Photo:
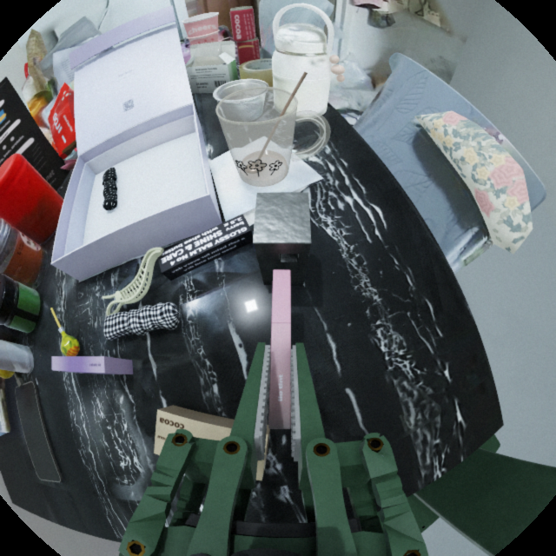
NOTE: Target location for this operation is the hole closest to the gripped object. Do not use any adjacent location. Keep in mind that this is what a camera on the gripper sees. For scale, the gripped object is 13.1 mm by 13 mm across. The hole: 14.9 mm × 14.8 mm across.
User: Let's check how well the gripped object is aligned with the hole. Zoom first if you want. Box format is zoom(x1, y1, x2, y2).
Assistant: zoom(240, 240, 340, 340)
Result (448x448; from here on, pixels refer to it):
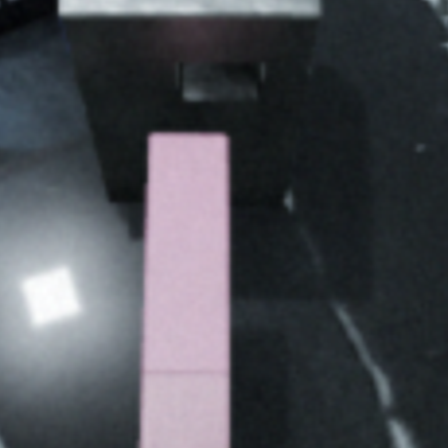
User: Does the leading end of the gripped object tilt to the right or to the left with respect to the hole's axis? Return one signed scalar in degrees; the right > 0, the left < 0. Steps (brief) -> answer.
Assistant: Leading end at (188, 153)
50 mm back along its center line: (184, 433)
If it were straight, that would be at (182, 445)
The difference has a component of 2.5 px to the right
At about 6.44 px/mm, that's 2.5 / 6.44 = 0.4 mm
Its back end leans asin(0.4 / 50) = 0° that way
=> 0
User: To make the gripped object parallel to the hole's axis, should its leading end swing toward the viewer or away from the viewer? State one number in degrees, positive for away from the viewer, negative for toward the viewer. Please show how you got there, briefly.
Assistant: If it were straight, the gripped object would be seen about 68° from end-on
It's seen about 58° from end-on
Its back end leans 68 - 58 = 10° toward the viewer, so its leading end points away from the viewer
=> -10
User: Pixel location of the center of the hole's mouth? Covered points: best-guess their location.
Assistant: (219, 81)
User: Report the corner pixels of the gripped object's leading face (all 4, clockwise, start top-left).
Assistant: (149, 131), (227, 132), (224, 173), (150, 172)
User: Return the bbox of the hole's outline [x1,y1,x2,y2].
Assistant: [175, 62, 264, 99]
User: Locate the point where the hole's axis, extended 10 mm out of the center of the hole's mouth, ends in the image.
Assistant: (219, 134)
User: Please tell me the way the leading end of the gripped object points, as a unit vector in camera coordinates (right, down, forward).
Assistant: [0.02, -0.85, 0.52]
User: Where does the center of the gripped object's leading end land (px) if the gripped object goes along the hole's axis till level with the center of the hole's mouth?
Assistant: (189, 87)
